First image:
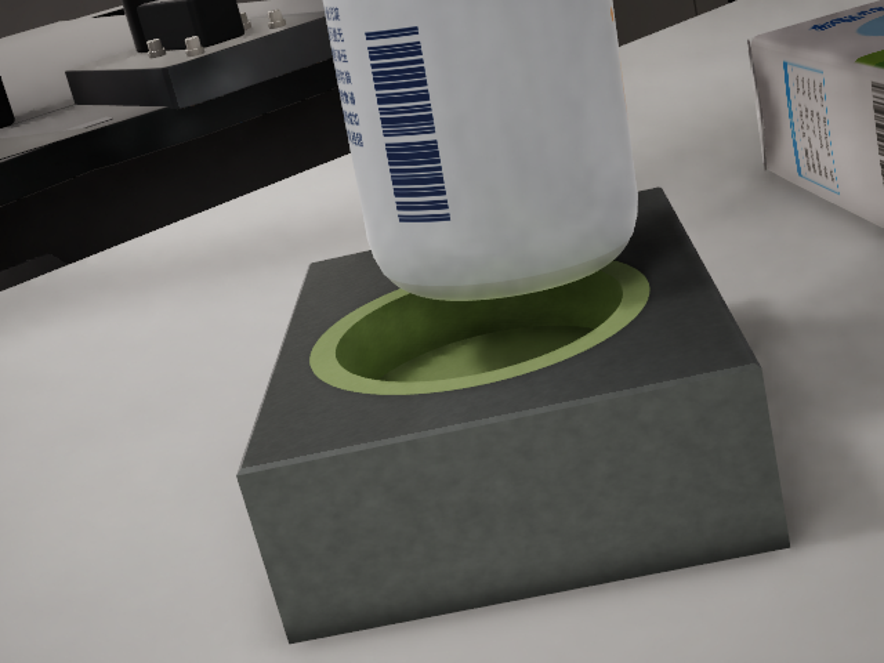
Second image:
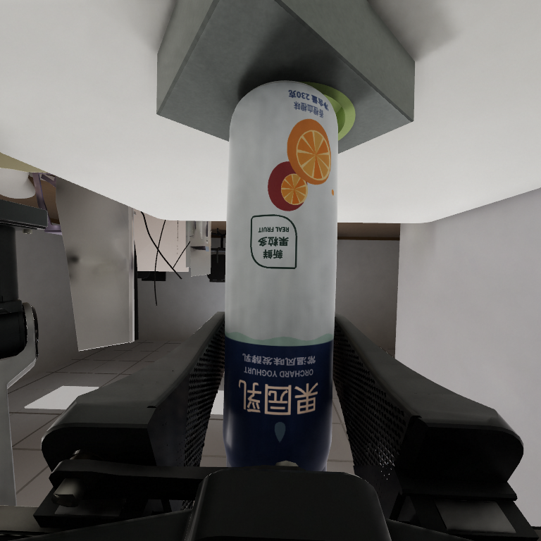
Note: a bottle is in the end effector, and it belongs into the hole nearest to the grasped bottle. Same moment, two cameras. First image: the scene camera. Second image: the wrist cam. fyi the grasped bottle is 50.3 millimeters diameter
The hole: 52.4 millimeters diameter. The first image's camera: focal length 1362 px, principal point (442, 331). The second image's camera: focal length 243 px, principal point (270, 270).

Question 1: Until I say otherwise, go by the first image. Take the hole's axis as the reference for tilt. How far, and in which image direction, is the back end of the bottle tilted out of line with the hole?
3° to the right

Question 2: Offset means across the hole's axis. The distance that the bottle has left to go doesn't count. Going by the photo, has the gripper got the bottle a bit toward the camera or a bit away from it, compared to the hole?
A bit away from the camera, 13.4 mm.

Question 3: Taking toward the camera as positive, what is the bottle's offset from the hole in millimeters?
-13.4 mm

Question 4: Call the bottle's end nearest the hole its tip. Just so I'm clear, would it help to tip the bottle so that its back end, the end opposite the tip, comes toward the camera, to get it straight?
Yes

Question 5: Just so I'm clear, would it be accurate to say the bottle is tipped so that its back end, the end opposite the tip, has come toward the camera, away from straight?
No

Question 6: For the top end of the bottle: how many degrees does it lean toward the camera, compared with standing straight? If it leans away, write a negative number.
-3°

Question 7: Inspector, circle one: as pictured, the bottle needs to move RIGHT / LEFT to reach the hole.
Left

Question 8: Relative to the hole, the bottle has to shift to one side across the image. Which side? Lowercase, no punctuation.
left

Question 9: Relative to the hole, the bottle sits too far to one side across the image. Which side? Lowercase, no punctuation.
right
